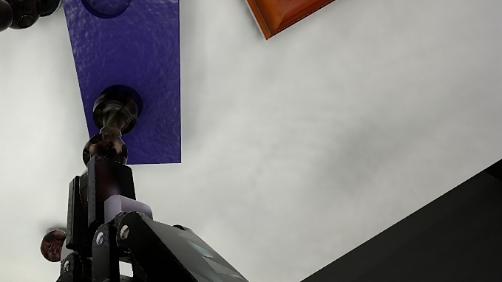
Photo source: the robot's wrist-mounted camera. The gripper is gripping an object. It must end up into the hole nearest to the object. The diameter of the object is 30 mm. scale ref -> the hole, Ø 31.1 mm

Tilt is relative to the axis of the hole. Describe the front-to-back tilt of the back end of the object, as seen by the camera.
Leaning away from the camera
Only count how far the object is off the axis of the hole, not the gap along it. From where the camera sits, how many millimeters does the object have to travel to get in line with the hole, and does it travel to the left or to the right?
2 mm, to the right
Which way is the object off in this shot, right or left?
It's off to the left.
